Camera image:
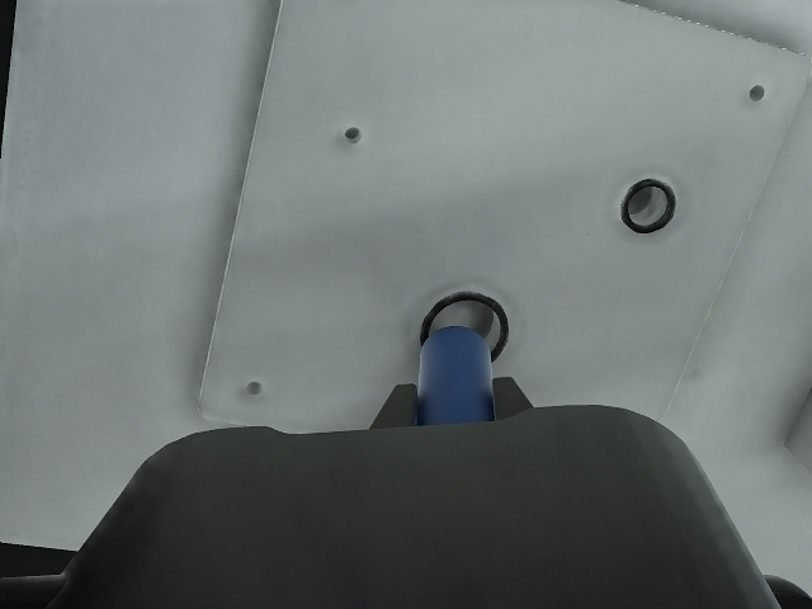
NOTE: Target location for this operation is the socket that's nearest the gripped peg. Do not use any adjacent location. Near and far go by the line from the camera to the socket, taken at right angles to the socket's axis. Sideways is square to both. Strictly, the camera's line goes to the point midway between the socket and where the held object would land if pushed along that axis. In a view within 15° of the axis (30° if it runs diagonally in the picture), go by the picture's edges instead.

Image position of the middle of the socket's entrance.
(465, 334)
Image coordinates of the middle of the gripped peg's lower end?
(455, 356)
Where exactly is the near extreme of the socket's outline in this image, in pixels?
(451, 303)
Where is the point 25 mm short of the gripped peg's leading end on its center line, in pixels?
(456, 414)
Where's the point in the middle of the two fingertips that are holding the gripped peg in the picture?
(451, 399)
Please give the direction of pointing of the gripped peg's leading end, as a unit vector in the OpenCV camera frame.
[0.04, -0.41, 0.91]
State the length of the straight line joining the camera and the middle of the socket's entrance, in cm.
20.5 cm
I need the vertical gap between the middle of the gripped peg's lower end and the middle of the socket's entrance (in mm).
6 mm
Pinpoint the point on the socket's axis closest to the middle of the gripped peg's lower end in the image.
(470, 345)
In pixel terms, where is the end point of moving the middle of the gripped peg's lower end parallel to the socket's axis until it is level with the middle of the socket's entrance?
(450, 344)
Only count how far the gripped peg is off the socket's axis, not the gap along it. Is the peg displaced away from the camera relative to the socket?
Yes
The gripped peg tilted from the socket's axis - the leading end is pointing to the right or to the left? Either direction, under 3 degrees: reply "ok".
Right
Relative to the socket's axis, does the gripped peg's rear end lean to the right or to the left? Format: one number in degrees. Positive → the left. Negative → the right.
10
